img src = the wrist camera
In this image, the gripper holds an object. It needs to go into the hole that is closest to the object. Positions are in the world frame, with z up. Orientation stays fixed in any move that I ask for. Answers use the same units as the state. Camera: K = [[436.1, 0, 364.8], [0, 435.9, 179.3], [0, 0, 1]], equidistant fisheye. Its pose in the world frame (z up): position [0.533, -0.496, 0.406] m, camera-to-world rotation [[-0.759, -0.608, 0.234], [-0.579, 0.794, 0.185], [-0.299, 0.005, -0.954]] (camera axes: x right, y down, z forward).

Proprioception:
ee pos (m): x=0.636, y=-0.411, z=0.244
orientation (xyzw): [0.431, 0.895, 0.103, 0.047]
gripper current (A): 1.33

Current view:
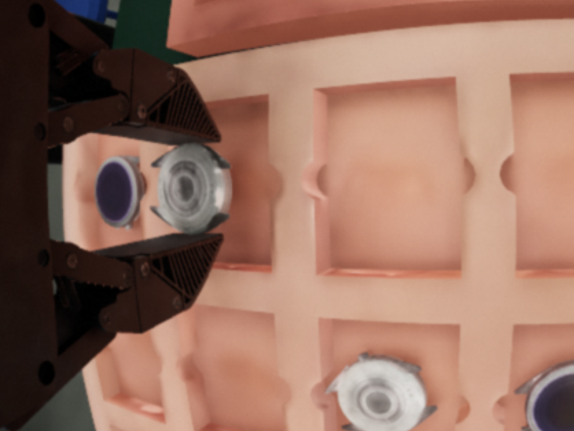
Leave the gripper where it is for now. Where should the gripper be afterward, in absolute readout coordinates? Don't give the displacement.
x=0.636, y=-0.411, z=0.244
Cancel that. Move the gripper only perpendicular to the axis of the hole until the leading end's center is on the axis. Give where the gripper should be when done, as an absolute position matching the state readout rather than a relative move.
x=0.631, y=-0.417, z=0.244
